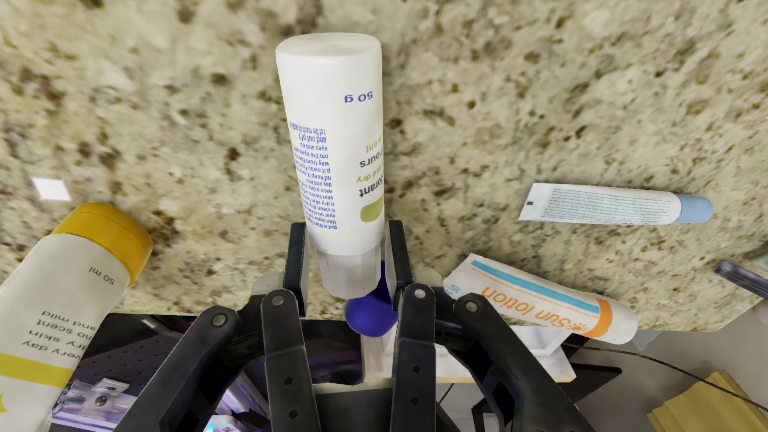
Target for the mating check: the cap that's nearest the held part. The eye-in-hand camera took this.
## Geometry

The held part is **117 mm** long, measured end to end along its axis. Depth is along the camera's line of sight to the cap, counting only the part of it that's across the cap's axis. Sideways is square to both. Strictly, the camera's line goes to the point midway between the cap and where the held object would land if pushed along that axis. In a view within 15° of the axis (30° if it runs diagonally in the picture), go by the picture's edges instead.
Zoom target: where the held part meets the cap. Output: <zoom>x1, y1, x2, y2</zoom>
<zoom>180, 32, 580, 432</zoom>
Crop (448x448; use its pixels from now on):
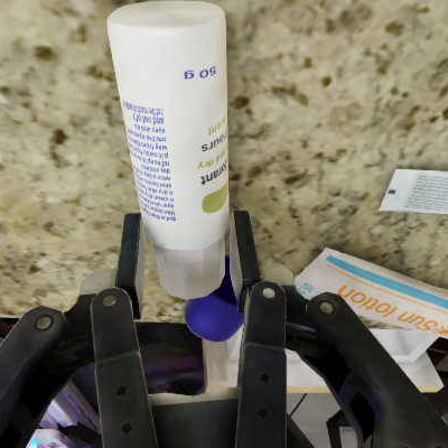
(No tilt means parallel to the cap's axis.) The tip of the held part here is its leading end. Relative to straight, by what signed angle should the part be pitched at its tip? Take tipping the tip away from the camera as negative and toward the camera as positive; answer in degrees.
+11°
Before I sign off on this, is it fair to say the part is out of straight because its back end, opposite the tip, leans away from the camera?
No
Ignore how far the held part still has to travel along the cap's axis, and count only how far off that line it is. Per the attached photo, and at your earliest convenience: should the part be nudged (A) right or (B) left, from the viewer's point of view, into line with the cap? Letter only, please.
A
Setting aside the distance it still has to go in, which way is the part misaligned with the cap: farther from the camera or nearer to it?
Nearer
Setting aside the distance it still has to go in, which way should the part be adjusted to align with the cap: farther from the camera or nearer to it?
Farther
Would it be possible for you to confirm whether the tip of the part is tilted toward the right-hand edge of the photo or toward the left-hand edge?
It is tilted toward the right-hand edge.
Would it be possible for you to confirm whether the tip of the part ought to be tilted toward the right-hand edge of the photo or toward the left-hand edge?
It ought to be tilted toward the left-hand edge.
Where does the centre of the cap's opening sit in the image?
(233, 280)
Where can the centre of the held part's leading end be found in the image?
(191, 272)
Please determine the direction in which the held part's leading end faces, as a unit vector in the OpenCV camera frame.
[0.00, 0.78, 0.62]
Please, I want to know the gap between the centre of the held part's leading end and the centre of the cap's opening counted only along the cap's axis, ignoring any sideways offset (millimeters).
11.7
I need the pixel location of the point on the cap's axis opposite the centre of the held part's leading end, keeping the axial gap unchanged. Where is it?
(241, 266)
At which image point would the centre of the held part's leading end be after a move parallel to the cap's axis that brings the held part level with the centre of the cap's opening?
(183, 287)
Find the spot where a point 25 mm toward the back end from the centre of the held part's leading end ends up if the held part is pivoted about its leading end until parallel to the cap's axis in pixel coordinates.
(210, 237)
